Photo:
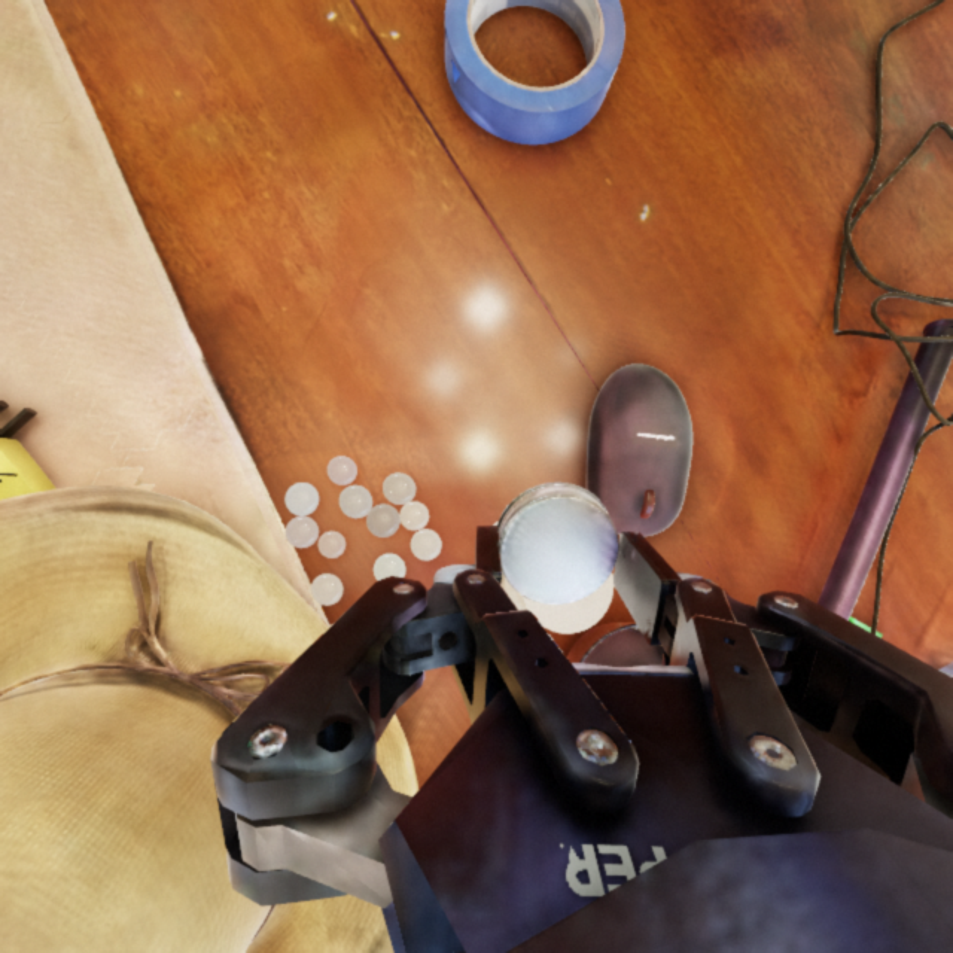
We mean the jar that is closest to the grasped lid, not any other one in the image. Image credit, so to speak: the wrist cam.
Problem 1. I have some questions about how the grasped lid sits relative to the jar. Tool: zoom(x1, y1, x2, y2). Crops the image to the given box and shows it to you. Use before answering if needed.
zoom(330, 380, 700, 750)
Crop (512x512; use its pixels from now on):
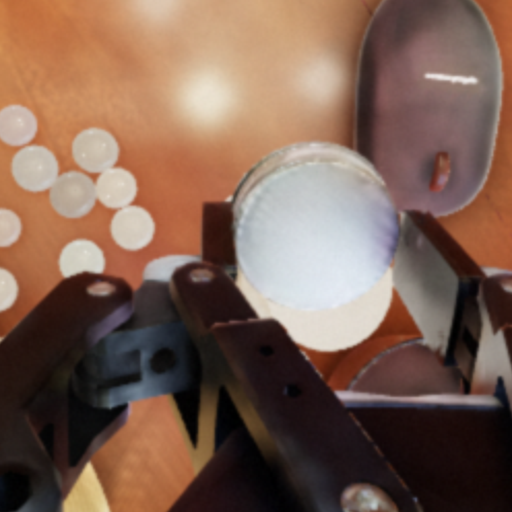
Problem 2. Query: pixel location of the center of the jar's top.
(329, 284)
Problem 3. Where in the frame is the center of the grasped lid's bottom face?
(308, 219)
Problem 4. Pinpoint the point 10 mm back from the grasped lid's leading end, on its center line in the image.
(315, 236)
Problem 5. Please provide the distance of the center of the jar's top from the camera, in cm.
19.3 cm
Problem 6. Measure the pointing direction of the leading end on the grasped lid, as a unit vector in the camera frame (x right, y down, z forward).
[-0.02, -0.31, 0.95]
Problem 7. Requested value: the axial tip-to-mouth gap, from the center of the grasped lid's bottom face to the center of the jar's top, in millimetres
13.6 mm
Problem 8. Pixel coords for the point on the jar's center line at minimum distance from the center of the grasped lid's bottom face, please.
(343, 295)
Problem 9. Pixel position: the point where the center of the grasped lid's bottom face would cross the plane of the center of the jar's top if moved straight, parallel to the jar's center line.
(297, 214)
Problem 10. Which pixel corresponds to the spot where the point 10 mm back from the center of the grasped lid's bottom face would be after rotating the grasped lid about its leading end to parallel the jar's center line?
(318, 223)
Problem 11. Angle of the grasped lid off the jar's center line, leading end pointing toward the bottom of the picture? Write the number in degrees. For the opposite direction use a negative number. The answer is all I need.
-19
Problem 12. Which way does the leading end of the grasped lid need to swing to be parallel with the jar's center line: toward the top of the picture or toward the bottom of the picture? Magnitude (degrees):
down, 19°
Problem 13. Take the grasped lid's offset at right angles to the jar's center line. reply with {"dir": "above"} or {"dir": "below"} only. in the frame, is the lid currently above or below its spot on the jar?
{"dir": "above"}
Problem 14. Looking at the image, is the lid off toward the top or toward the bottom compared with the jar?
It's off toward the top of the image.
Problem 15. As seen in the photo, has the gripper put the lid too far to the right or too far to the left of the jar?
It has put it too far to the left.
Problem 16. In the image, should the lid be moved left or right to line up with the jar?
Right
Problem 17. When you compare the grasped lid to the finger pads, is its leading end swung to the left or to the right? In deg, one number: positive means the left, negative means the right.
0
